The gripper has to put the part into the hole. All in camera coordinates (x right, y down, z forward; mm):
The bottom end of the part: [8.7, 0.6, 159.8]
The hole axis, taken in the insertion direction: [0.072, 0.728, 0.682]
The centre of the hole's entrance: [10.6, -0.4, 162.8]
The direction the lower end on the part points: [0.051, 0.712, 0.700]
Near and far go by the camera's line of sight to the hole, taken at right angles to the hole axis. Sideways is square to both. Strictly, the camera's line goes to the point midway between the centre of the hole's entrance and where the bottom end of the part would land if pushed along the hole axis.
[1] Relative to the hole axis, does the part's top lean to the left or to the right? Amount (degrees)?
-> 1° right

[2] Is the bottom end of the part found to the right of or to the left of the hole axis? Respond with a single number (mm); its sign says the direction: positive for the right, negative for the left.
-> -1.8

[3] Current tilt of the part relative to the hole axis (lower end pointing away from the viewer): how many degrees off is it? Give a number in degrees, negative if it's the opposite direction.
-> 1

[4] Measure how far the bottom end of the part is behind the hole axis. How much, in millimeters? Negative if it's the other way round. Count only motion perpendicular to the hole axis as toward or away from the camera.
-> -2.9
